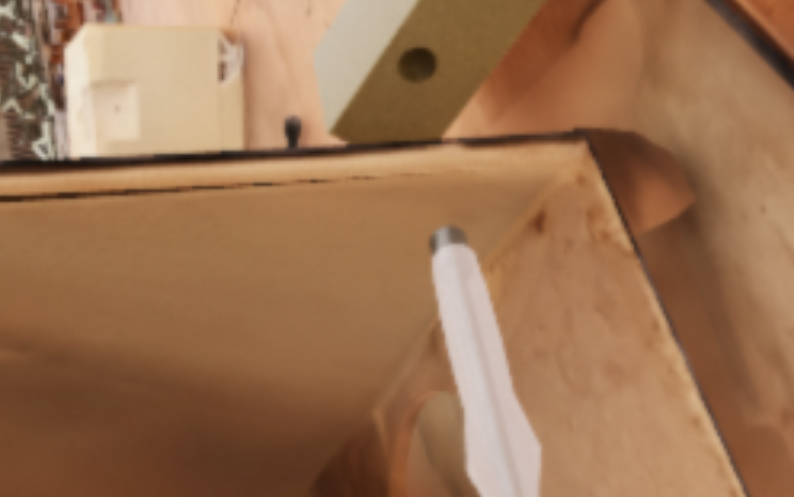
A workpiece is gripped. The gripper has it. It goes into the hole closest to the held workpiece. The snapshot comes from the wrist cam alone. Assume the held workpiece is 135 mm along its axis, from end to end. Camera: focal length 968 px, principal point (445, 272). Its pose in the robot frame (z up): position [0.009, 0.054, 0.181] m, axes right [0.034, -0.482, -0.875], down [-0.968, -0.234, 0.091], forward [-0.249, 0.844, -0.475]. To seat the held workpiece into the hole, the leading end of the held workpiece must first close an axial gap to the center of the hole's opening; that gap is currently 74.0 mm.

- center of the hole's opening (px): (417, 65)
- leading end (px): (448, 239)
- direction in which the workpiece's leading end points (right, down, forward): [-0.16, -0.65, 0.74]
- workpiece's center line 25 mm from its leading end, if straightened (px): (471, 317)
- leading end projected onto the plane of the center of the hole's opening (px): (397, 71)
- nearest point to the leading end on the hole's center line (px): (472, 232)
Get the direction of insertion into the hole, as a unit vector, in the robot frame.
[0.46, 0.86, -0.24]
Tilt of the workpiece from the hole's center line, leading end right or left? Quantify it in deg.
2° right
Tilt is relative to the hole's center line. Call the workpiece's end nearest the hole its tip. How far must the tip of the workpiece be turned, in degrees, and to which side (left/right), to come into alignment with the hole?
2 degrees, left
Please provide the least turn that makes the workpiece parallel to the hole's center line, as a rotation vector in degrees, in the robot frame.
[2, -1, -1]
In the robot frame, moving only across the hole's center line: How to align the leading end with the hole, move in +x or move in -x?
+x
